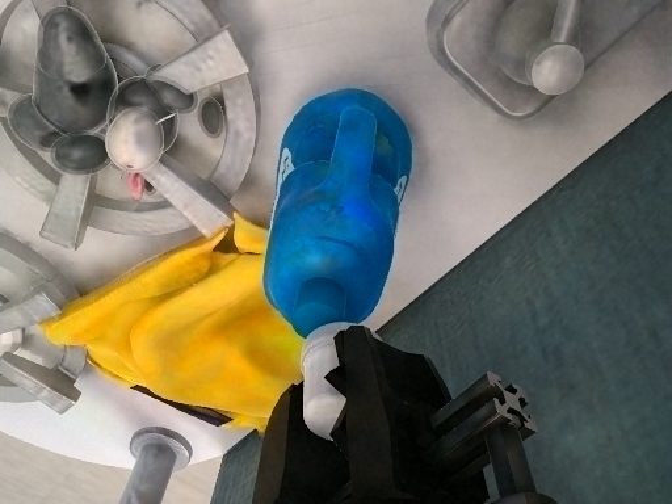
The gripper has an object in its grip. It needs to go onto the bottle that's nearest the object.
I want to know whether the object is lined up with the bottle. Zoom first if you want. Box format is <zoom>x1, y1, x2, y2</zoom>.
<zoom>260, 280, 470, 490</zoom>
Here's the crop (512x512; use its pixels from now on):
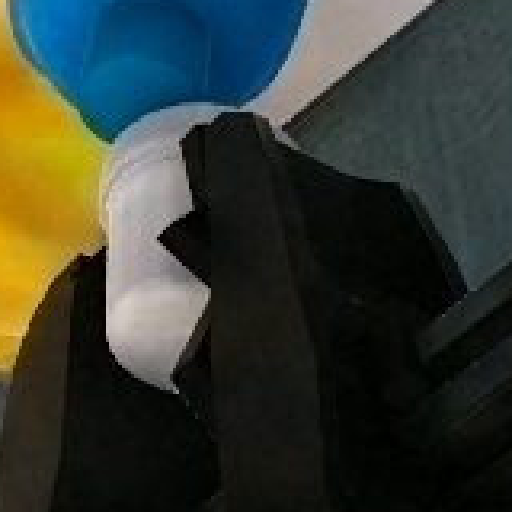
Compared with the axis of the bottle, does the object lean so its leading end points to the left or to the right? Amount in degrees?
0.9 degrees left
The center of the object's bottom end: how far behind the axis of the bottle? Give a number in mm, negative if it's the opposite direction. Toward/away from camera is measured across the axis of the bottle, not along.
6.7
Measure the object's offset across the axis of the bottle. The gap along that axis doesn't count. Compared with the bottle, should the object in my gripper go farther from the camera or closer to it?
It should go closer to the camera.
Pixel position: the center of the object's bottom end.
(206, 180)
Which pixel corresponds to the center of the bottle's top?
(139, 106)
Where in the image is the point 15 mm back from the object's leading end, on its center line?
(199, 275)
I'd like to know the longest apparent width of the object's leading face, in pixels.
209
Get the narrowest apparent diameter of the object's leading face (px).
152
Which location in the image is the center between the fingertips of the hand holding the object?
(224, 214)
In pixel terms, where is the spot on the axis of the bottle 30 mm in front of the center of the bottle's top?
(107, 301)
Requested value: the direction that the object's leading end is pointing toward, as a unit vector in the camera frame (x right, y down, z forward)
[0.07, -0.55, 0.83]
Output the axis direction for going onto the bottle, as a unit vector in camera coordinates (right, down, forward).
[0.08, -0.56, 0.82]
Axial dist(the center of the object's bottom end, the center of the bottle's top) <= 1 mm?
No
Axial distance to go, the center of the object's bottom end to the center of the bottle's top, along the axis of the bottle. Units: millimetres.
3.9 mm
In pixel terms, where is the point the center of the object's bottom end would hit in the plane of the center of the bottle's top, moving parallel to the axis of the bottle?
(208, 157)
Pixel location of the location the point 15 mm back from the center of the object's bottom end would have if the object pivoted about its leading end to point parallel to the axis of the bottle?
(196, 276)
